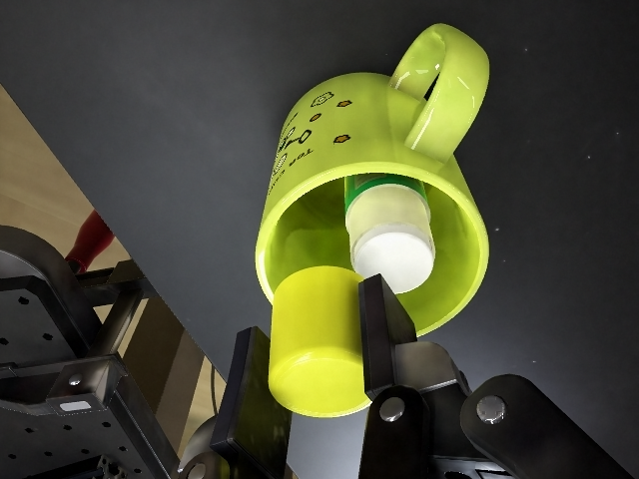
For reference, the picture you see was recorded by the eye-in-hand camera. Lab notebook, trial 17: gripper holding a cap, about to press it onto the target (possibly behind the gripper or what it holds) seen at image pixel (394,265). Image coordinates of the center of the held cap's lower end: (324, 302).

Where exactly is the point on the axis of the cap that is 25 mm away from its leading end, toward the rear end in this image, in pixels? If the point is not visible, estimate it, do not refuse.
(326, 373)
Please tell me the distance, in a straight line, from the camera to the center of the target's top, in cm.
16.4 cm
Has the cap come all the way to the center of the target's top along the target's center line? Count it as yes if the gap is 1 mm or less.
no
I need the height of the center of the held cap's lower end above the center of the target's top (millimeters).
12.7 mm
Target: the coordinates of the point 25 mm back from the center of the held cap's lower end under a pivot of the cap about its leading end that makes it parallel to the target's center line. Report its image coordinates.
(322, 368)
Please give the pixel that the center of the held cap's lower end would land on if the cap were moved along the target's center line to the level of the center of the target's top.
(325, 275)
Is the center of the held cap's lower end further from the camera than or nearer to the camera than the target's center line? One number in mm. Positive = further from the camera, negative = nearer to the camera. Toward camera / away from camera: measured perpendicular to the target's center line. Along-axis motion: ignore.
2.3
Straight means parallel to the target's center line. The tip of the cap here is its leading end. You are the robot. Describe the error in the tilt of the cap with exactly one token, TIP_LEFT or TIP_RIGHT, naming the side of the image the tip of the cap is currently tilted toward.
TIP_LEFT
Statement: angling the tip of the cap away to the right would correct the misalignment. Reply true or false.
true
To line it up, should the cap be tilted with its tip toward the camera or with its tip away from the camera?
Tilt it 5.2° with its tip away from the camera.
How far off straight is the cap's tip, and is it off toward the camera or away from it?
5.2°, toward the camera
